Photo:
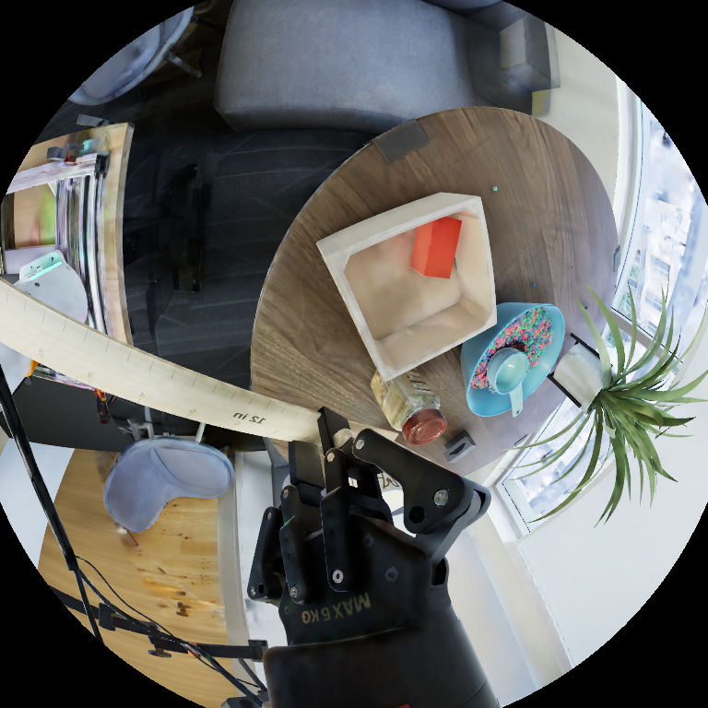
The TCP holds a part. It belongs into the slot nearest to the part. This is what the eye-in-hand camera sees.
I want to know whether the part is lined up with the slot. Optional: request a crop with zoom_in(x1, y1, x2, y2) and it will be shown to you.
zoom_in(330, 370, 470, 510)
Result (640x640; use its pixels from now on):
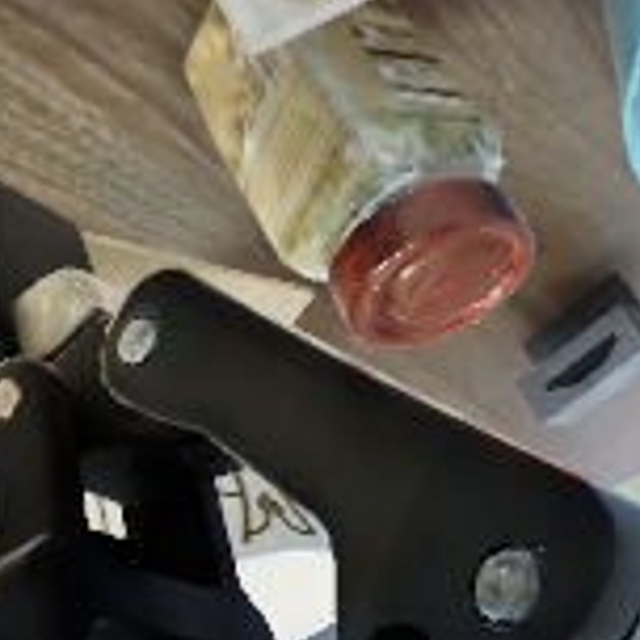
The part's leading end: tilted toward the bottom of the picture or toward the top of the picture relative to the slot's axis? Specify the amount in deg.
Unclear from this view: somewhere between 35 deg up and 15 deg down. I'd look again from closer, or from another side.
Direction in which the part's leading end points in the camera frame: [0.59, 0.35, 0.73]
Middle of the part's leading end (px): (258, 339)
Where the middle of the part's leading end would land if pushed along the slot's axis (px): (580, 378)
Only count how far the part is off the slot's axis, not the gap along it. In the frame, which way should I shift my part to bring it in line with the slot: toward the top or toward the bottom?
top
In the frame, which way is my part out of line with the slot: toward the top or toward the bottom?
bottom
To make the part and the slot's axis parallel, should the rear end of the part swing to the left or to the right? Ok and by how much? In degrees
Can't tell exactly from this view: probably between 18 deg left and 31 deg right. I'd look again from closer, or from another side.
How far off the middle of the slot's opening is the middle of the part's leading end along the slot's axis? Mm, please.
Hard to tell when looking along the axis: about 225 to 274 mm. A side view would settle it.
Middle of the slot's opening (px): (583, 367)
